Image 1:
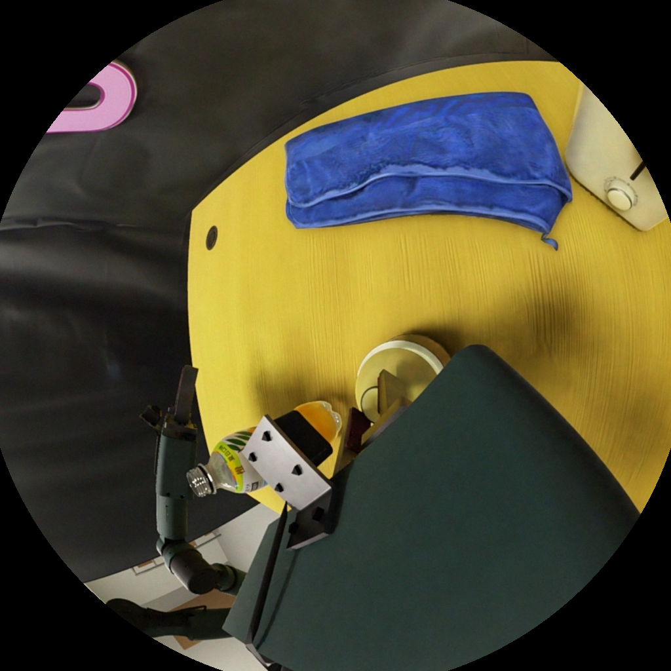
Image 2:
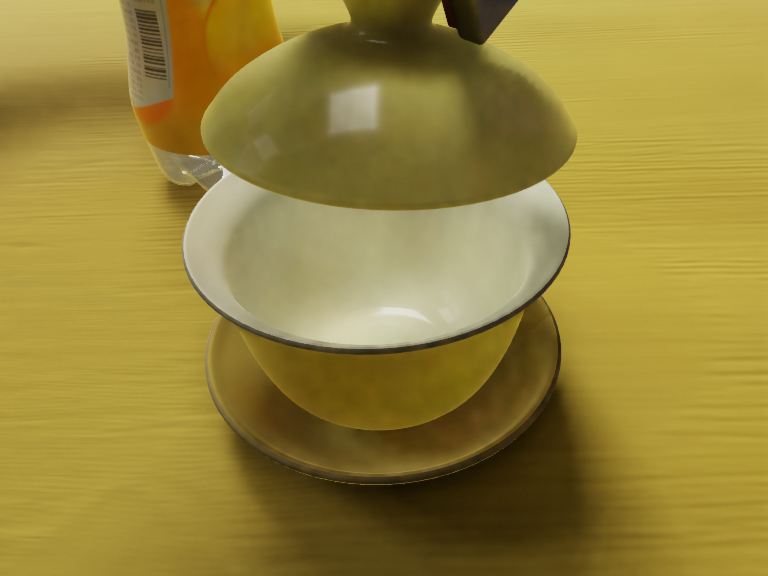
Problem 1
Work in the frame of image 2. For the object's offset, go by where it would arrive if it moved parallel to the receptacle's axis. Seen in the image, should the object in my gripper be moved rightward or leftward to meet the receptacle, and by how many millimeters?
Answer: Leftward, 4 mm
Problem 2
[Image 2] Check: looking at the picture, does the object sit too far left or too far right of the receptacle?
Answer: Too far right
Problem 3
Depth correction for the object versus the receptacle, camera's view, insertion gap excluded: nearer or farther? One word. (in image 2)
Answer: farther
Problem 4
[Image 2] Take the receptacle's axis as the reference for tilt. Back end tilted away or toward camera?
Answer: away
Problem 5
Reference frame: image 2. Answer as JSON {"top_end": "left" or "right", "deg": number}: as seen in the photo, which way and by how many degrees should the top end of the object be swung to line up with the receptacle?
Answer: {"top_end": "left", "deg": 3}
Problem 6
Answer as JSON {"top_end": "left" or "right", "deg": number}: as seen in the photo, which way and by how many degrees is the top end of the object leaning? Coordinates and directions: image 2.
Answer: {"top_end": "right", "deg": 3}
